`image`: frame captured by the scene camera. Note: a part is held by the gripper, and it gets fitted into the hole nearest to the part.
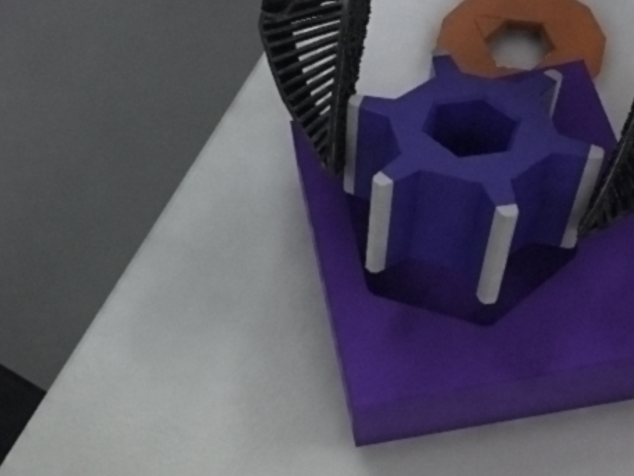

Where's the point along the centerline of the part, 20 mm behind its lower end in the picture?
(463, 167)
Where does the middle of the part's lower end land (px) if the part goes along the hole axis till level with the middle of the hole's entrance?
(452, 236)
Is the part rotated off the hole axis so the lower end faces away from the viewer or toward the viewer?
toward
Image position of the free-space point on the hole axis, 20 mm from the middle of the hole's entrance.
(461, 190)
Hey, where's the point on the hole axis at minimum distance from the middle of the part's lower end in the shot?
(460, 199)
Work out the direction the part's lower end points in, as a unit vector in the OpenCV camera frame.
[0.08, 0.65, 0.75]
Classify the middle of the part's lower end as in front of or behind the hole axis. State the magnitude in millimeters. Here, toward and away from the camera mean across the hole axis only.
5.5 mm in front
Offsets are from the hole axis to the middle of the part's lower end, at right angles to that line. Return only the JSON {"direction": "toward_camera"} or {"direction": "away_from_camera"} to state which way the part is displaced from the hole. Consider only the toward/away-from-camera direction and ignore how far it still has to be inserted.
{"direction": "toward_camera"}
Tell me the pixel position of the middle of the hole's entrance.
(457, 222)
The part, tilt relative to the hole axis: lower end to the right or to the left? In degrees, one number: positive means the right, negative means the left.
-2
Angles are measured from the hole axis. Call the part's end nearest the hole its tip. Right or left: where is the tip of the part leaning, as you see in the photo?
left
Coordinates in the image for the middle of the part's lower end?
(455, 214)
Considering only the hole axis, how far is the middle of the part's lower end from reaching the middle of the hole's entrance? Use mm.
14.3 mm
